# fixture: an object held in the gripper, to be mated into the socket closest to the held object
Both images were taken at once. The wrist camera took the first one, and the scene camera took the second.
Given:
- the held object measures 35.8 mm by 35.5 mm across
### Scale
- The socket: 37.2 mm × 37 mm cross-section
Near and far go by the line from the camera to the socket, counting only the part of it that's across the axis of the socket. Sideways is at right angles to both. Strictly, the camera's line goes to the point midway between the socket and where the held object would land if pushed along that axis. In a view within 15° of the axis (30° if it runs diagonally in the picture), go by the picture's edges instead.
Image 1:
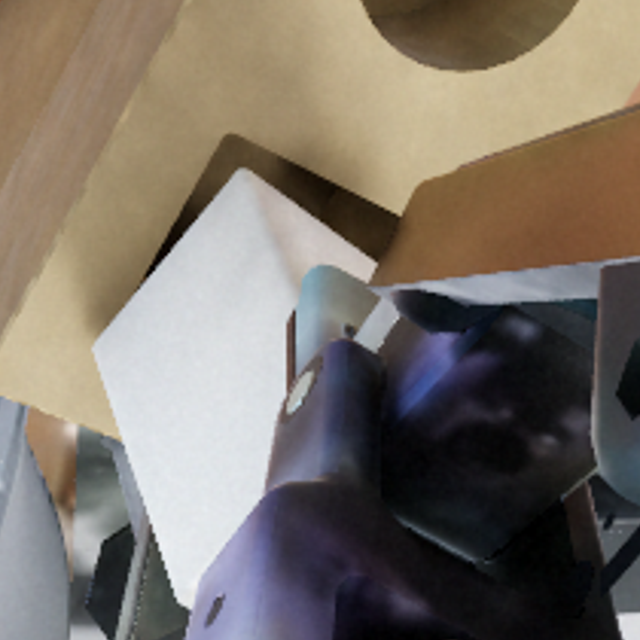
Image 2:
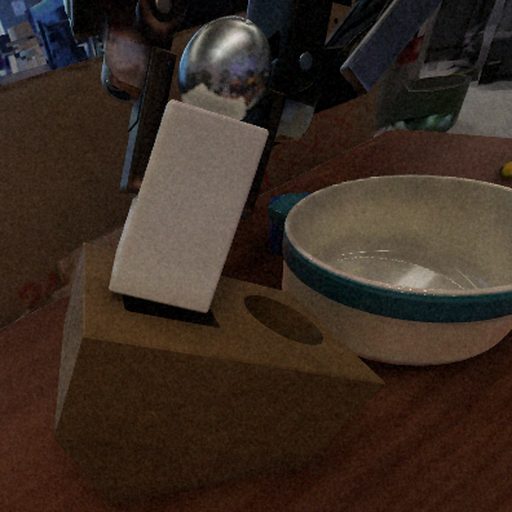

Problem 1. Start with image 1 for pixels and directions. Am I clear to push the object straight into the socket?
Not yet. Tilt the object's rear end 3.5 degrees to the right, pivoting on its leading end. Roll it 9.2 degrees anticlockwise, as seen from its rear end. Shift the object 4.3 mm to the right and 1.6 mm toward the viewer. Then push it straight in.

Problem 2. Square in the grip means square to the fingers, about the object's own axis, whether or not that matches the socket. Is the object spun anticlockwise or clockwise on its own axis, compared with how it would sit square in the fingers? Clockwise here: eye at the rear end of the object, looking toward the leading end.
Clockwise

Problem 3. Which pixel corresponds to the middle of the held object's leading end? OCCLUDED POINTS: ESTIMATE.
[255, 319]

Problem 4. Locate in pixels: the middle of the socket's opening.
[271, 287]

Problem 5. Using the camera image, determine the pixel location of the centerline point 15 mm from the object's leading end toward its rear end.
[276, 370]

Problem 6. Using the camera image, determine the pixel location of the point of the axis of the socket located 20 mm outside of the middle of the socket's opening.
[308, 349]

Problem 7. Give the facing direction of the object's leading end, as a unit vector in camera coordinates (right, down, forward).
[-0.18, -0.42, 0.89]

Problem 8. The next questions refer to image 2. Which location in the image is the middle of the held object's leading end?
[156, 282]

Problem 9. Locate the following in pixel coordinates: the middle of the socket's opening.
[164, 292]

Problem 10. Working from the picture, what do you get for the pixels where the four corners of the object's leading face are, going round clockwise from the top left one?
[115, 255], [192, 274], [208, 315], [107, 292]

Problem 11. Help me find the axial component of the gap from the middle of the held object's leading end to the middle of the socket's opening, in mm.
3.3 mm

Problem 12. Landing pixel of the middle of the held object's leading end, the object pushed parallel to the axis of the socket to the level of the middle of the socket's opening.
[153, 289]

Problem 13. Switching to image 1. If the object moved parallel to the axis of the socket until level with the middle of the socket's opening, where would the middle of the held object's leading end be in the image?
[250, 309]
